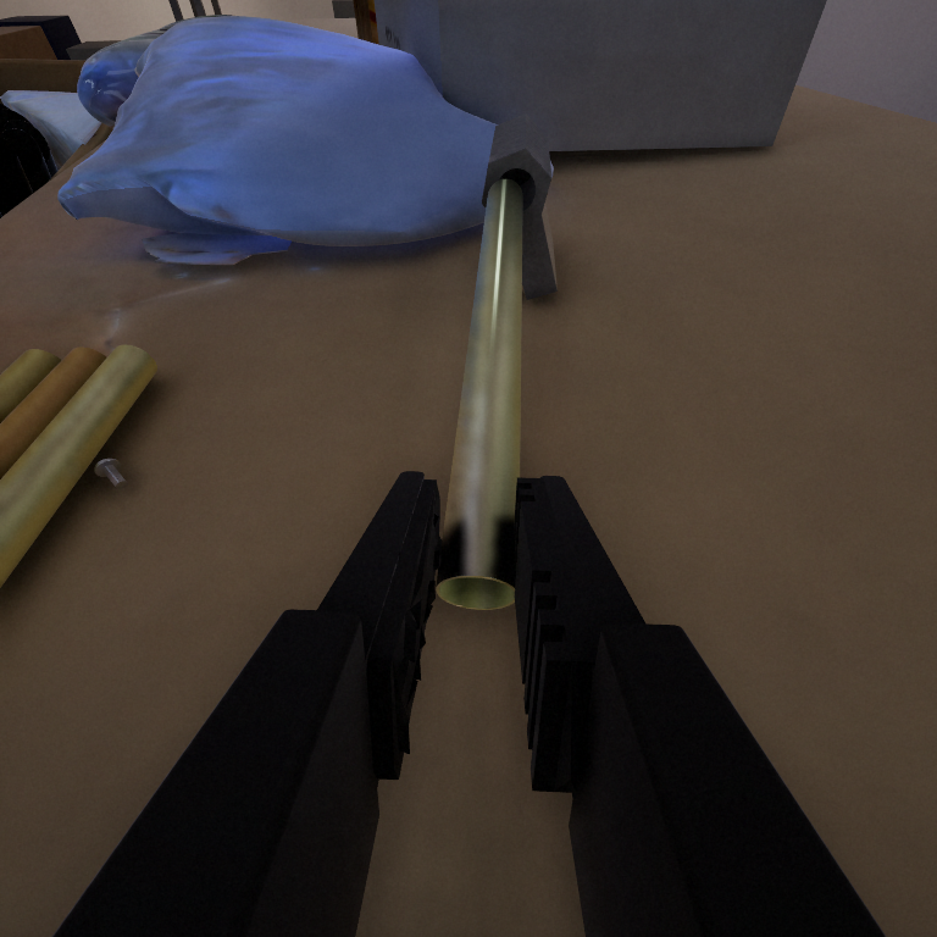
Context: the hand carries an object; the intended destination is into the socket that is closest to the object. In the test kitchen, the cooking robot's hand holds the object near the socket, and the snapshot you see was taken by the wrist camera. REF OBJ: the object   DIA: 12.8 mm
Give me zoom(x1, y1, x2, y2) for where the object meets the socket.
zoom(430, 150, 560, 280)
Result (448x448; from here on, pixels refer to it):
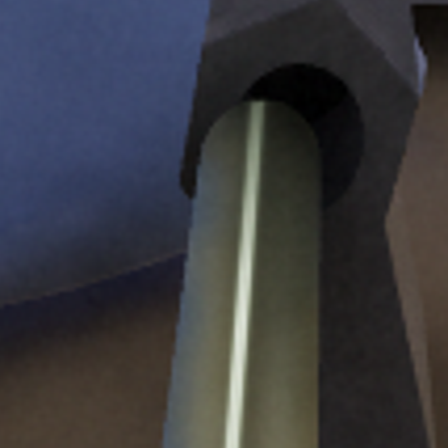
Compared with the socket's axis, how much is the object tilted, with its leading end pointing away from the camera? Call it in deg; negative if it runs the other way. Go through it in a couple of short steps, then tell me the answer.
If it were straight, the object would be seen about 17° from end-on
It's seen about 20° from end-on
Its rear end leans 20 - 17 = 3° away from the camera, so its leading end points toward the camera
Answer: -3
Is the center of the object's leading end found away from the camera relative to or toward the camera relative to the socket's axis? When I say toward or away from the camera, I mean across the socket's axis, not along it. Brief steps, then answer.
Leading end at [259, 168], socket at [295, 143]
Gap along the axis ≈ 2.3 mm
Pushed straight in, it lands at [260, 160]
Its miss has a component of 18.7 px away from the camera
Scale that way ≈ 10.71 px/mm
Offset = 18.7 / 10.71 = 1.7 mm
Answer: away
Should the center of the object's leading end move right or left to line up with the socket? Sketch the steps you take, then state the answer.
Leading end at [259, 168], socket at [295, 143]
Gap along the axis ≈ 2.3 mm
Pushed straight in, it lands at [260, 160]
Its miss has a component of 34.0 px left
Scale that way ≈ 9.46 px/mm
Offset = 34.0 / 9.46 = 3.6 mm
Answer: right
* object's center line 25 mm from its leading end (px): [252, 275]
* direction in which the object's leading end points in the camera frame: [0.08, -0.78, 0.62]
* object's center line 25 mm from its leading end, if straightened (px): [250, 261]
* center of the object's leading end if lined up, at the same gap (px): [295, 151]
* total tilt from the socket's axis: 3°
